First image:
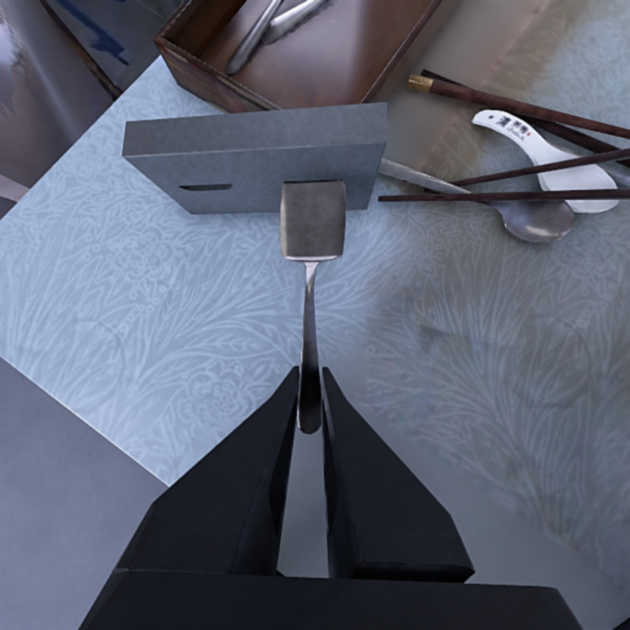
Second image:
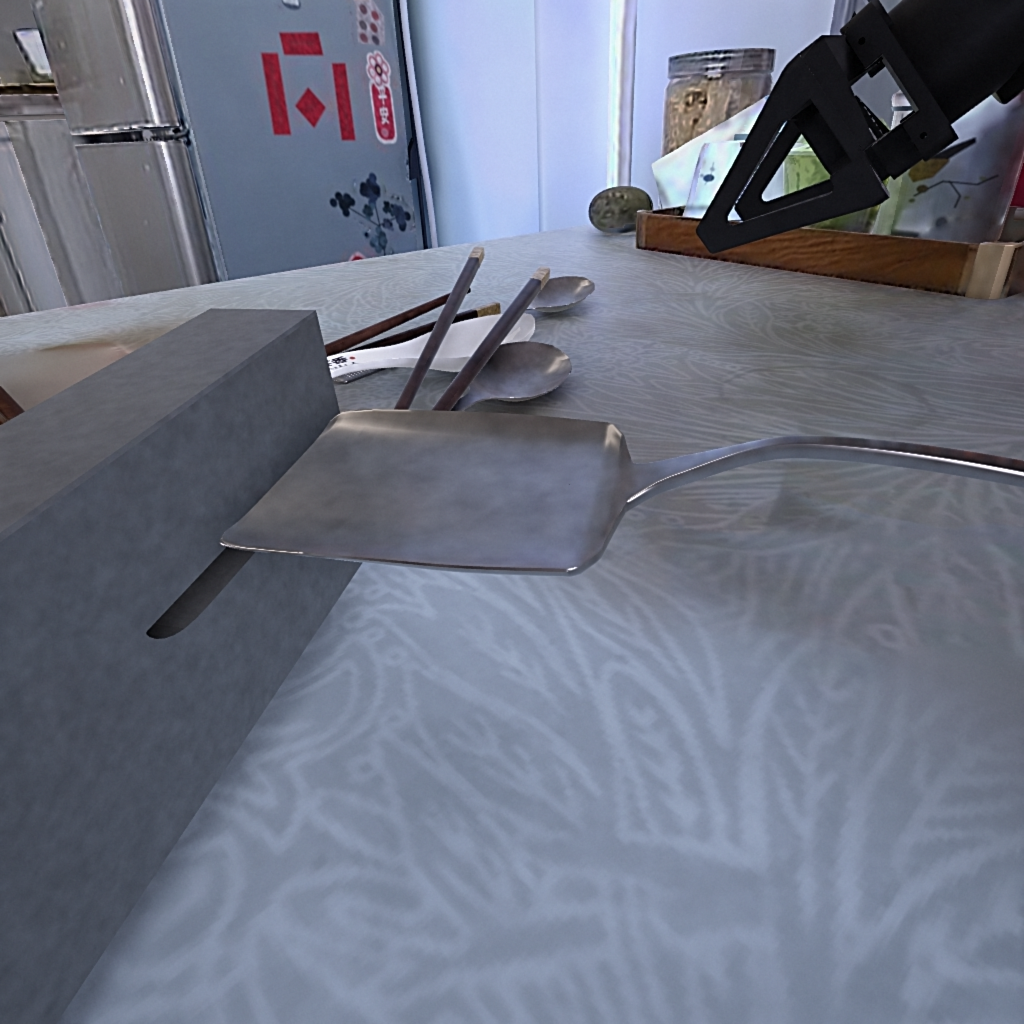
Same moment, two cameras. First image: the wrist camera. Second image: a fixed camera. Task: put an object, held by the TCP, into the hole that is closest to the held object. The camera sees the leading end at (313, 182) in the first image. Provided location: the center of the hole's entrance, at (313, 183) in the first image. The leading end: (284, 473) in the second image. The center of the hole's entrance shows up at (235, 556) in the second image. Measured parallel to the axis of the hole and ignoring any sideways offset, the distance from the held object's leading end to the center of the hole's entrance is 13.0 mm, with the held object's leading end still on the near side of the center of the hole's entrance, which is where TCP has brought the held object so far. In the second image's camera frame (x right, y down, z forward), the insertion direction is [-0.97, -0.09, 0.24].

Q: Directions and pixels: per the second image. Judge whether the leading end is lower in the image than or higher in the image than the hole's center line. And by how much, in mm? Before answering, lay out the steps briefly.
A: Leading end at (284, 473), hole at (235, 556)
Gap along the axis ≈ 13.0 mm
Pushed straight in, it lands at (210, 467)
Its miss has a component of 86.3 px up in the image
Scale that way ≈ 6.24 px/mm
Offset = 86.3 / 6.24 = 13.8 mm
So: Higher, 13.8 mm
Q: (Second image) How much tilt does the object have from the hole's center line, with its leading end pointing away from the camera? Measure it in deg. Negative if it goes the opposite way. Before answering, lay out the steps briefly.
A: If it were straight, the object would be seen about 58° from end-on
It's seen about 58° from end-on
Its tail end leans 58 - 58 = 0°
So: 0
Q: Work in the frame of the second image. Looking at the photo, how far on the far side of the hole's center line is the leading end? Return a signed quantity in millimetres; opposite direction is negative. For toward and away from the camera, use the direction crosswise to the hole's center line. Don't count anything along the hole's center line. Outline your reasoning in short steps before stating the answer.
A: The second image: leading end at (284, 473), hole at (235, 556)
The first image: leading end at (313, 182), hole at (313, 183)
Let g be the gap along the axis, d the offset away from the second image's camera, and s the offset downward in the second image
s ≈ -13.8 mm
In the second image it looks 5.0 mm out along the axis: 0.82 g + 0.58 d + 0.04 s = 5.0
In the first image it looks -0.1 mm across the axis (right is positive): 0.85 d - 0.53 s = -0.1
Solving: g = 12.9 mm, d = -8.7 mm
So: -8.7
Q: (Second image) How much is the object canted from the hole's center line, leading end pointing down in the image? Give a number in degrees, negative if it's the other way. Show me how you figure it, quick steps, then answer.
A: Leading end at (284, 473)
50 mm back along its center line: (620, 492)
If it were straight, that would be at (619, 500)
The difference has a component of 8.4 px up in the image
At about 7.51 px/mm, that's 8.4 / 7.51 = 1.1 mm
Its tail end leans asin(1.1 / 50) = 1° that way, so its leading end points down in the image
So: +1
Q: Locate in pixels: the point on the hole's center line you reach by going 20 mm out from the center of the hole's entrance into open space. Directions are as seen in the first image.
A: (312, 210)
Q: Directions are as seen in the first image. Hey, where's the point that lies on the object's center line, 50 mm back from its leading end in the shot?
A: (311, 261)
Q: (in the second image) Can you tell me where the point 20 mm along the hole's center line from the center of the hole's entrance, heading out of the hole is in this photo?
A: (344, 569)
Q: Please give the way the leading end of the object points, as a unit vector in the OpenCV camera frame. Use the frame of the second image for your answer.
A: [-0.97, -0.06, 0.23]
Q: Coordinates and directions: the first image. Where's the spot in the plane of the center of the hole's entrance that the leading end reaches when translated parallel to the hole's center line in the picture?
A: (313, 163)
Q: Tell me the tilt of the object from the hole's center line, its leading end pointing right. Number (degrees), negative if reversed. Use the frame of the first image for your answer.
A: -1
